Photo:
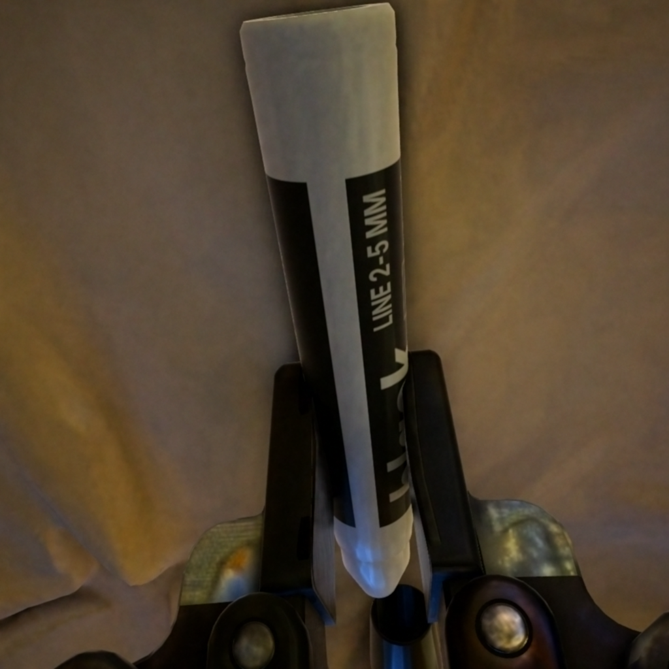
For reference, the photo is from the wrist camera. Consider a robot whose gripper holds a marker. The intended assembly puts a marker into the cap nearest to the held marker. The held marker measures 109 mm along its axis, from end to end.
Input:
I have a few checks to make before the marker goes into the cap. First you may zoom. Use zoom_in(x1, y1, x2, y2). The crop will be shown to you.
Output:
zoom_in(260, 349, 580, 669)
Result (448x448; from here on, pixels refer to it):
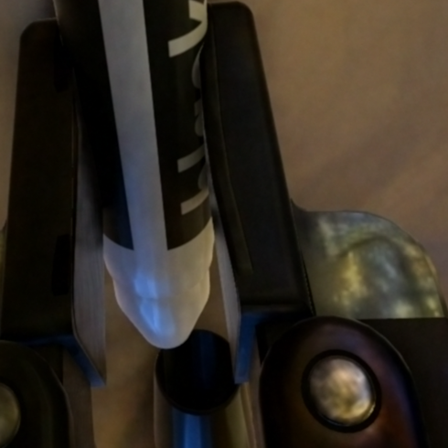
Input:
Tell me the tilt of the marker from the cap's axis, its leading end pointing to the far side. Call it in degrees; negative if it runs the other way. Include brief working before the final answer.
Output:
If it were straight, the marker would be seen about 34° from end-on
It's seen about 33° from end-on
Its rear end leans 34 - 33 = 1° to the near side, so its leading end points to the far side
=> 1
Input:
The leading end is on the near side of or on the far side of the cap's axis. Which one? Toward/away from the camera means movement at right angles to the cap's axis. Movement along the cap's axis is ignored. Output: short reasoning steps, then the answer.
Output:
Leading end at [166, 324], cap at [198, 368]
Gap along the axis ≈ 21.3 mm
Pushed straight in, it lands at [175, 399]
Its miss has a component of 28.8 px to the near side
Scale that way ≈ 5.59 px/mm
Offset = 28.8 / 5.59 = 5.2 mm
=> near side
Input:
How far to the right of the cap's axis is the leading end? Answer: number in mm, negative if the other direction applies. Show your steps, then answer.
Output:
Leading end at [166, 324], cap at [198, 368]
Gap along the axis ≈ 21.3 mm
Pushed straight in, it lands at [175, 399]
Its miss has a component of 26.2 px left
Scale that way ≈ 5.68 px/mm
Offset = 26.2 / 5.68 = 4.6 mm
=> -4.6
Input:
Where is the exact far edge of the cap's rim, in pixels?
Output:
[193, 330]
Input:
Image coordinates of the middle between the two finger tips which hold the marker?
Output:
[137, 53]
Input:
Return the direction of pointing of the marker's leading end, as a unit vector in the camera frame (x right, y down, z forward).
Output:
[0.11, 0.84, 0.53]
